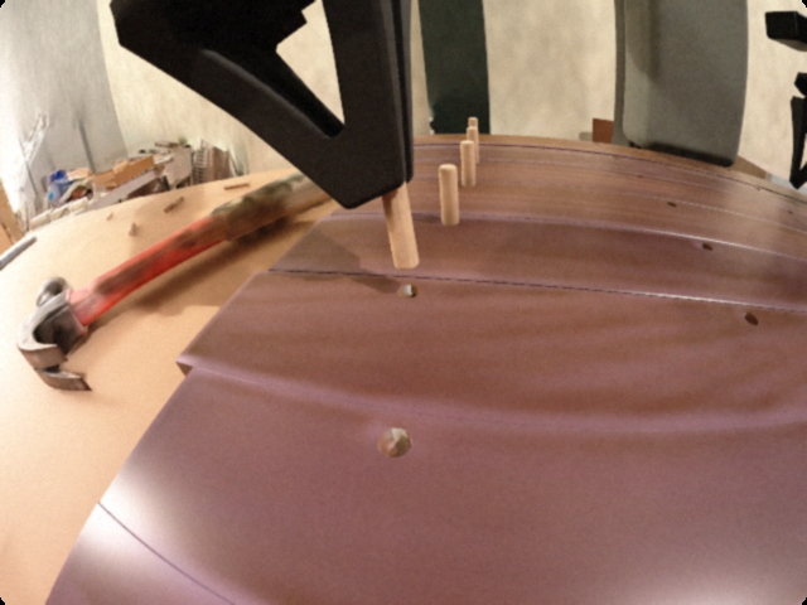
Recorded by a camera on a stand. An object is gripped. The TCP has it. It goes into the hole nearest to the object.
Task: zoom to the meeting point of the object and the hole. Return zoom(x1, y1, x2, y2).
zoom(340, 140, 520, 320)
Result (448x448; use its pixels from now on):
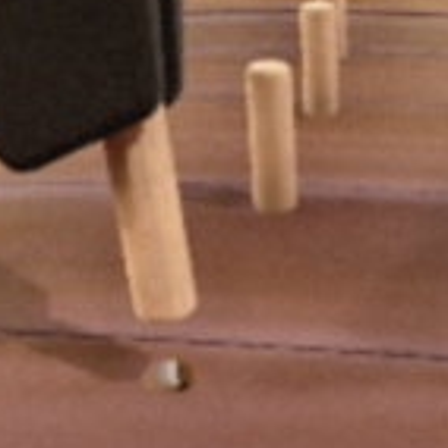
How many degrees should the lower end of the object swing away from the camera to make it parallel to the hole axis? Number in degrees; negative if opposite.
+13
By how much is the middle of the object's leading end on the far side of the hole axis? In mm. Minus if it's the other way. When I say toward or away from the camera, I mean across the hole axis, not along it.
-0.4
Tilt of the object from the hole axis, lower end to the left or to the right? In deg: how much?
4 degrees right
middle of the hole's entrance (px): (169, 376)
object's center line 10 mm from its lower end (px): (148, 207)
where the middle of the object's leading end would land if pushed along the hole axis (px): (174, 379)
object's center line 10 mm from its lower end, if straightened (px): (156, 214)
